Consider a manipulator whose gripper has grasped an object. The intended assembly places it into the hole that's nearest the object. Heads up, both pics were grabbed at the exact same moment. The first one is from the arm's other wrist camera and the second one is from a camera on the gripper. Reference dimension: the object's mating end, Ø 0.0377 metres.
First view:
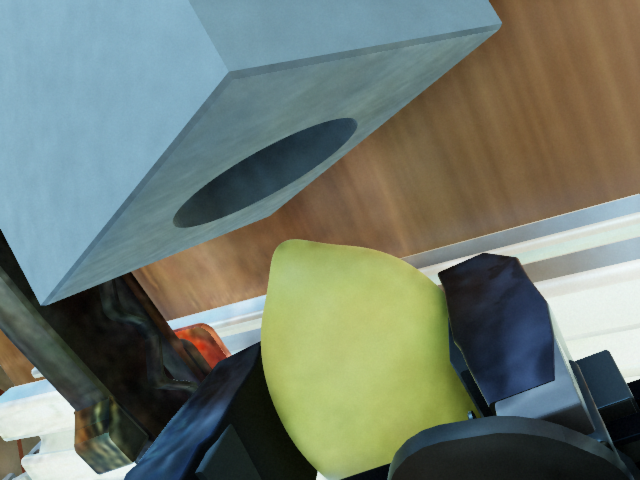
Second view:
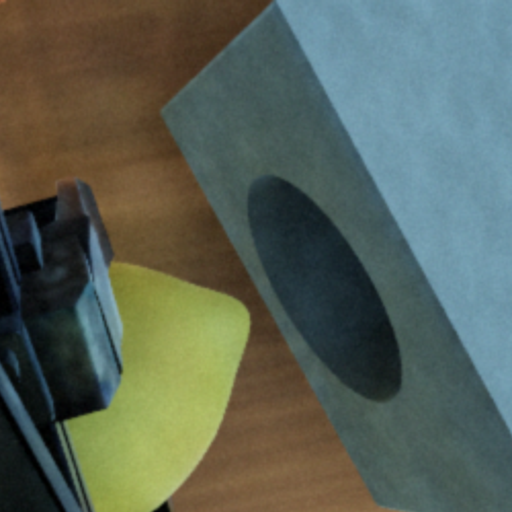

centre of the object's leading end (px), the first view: (281, 243)
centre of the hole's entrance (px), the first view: (267, 175)
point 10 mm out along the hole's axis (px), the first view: (293, 221)
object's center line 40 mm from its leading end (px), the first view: (403, 409)
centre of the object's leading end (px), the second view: (247, 310)
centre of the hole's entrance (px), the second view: (320, 290)
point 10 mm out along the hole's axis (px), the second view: (266, 322)
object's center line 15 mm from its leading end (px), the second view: (157, 356)
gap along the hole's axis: 12.4 mm
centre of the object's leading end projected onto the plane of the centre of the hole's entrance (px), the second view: (315, 270)
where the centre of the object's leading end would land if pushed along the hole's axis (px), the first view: (249, 186)

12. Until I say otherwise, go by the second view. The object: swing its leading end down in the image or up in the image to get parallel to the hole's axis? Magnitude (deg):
up, 3.6°

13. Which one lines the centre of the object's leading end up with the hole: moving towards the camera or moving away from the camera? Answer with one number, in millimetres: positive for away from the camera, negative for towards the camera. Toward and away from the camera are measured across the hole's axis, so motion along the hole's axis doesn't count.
+2.8

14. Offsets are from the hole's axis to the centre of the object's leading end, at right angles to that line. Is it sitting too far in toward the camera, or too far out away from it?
Too far in toward the camera

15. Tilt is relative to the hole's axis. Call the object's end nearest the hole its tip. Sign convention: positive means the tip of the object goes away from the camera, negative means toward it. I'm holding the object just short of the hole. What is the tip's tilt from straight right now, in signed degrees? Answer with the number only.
-11.0

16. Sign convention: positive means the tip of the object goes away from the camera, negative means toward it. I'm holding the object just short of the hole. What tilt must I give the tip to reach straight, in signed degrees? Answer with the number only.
11.0
